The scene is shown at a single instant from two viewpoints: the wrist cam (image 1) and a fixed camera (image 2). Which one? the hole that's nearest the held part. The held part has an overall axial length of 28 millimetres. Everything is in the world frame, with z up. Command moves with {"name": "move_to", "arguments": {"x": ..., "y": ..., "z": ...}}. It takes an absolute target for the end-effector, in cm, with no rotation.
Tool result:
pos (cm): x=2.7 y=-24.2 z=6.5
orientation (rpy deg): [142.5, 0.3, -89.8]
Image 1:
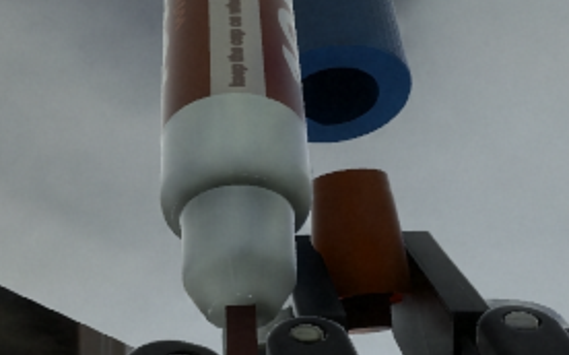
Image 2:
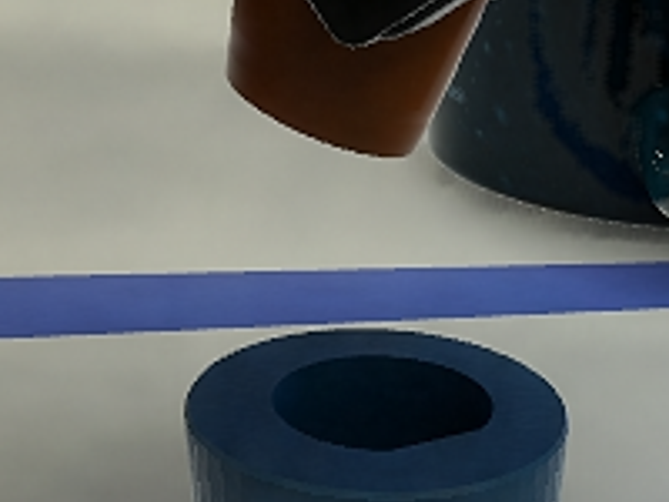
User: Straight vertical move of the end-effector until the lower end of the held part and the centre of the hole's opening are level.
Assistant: {"name": "move_to", "arguments": {"x": 2.7, "y": -24.2, "z": 4.1}}
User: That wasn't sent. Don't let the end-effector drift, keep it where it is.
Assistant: {"name": "move_to", "arguments": {"x": 2.7, "y": -24.2, "z": 6.5}}
